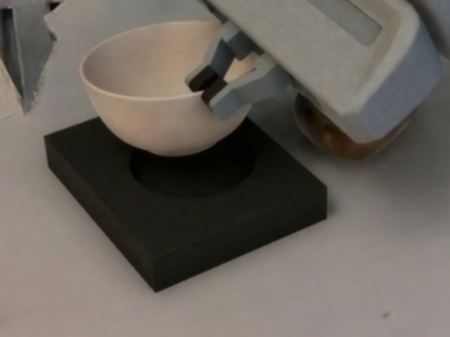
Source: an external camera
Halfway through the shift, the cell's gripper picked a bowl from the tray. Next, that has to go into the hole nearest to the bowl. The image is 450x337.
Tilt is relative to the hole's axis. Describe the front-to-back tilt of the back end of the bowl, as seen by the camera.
Leaning away from the camera
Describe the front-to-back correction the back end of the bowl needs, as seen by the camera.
Leaning toward the camera
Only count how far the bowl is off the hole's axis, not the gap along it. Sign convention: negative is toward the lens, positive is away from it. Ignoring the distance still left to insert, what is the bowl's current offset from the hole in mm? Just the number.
11.7
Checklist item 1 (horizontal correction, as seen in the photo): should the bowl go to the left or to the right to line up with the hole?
Right
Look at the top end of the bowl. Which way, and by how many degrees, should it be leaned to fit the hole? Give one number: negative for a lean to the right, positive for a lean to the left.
-3°
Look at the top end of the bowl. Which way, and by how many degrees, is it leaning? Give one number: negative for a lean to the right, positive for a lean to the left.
+3°
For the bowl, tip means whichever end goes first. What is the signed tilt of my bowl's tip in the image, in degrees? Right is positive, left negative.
3°
